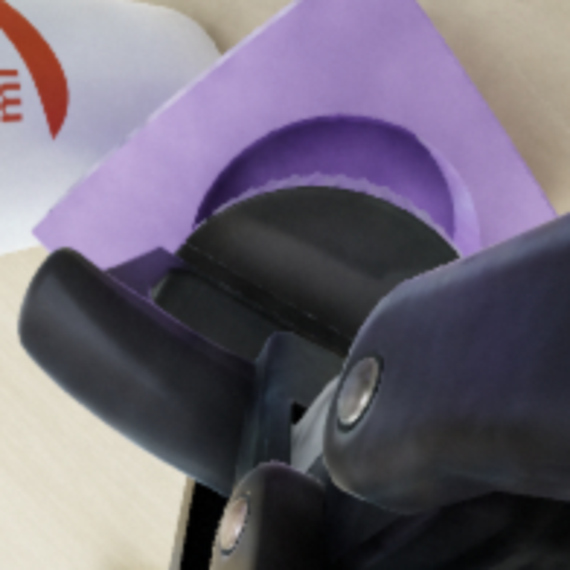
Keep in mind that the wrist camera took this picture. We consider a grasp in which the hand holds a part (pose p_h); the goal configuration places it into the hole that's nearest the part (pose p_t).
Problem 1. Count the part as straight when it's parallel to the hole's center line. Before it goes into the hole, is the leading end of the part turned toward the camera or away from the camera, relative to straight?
away

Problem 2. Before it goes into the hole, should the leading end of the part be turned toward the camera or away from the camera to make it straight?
toward

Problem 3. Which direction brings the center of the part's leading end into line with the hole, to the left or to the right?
right

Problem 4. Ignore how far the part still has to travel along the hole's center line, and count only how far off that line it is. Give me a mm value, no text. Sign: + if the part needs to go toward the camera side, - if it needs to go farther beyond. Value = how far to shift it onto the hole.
7.1

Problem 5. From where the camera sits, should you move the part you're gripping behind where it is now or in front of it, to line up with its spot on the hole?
In front

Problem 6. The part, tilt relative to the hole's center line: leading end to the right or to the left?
right

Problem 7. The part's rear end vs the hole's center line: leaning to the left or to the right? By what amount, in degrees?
left, 8°

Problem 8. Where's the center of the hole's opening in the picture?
(338, 264)

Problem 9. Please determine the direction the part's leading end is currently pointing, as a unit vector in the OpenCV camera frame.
[0.00, -0.21, 0.98]

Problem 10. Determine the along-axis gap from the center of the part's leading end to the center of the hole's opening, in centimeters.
1.36 cm

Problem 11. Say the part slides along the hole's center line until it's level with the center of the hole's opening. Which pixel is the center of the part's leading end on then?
(314, 303)

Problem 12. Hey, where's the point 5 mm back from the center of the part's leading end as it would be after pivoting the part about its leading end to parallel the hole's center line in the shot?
(325, 339)
